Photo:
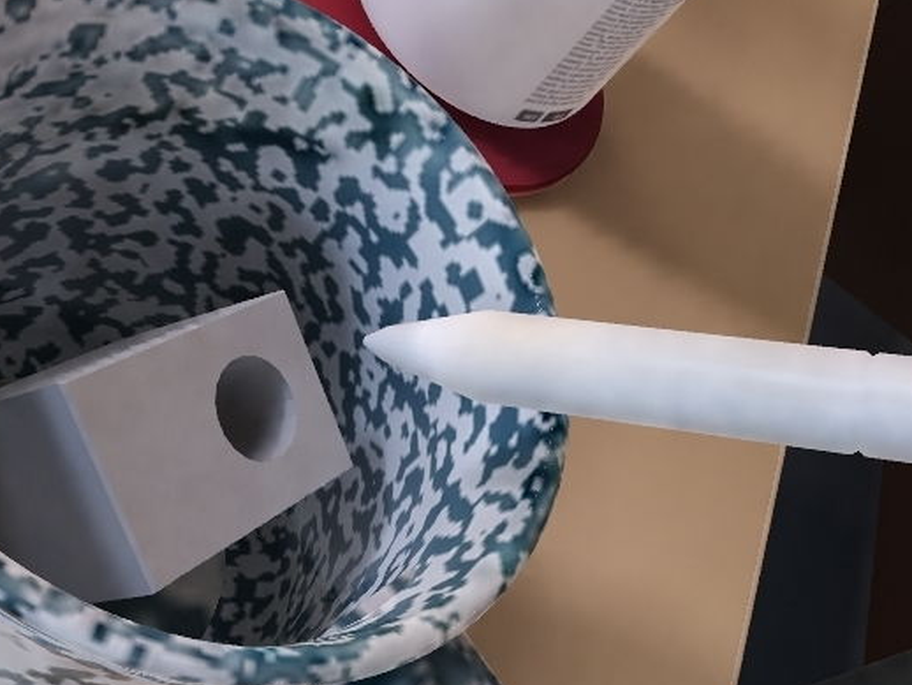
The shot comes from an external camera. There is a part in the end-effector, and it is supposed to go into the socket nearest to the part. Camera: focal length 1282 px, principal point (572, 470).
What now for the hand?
Swing the part's tail end 18° toward the top of the picture and 6° to the near side, pivoting on its leading end. Shift the part 4.8 mm toward the bottom of the picture and 4.1 mm to the far side. Then guide it straight in.
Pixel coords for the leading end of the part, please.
(366, 341)
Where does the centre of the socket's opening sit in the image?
(257, 408)
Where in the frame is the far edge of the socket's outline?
(294, 398)
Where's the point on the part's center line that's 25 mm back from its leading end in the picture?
(558, 365)
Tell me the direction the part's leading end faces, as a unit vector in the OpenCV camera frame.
[-0.91, -0.14, 0.38]
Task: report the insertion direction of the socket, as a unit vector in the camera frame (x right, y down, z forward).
[-0.83, 0.14, 0.53]
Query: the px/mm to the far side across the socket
5.5
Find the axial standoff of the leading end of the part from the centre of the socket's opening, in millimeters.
24.3
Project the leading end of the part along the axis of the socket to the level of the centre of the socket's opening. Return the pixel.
(224, 378)
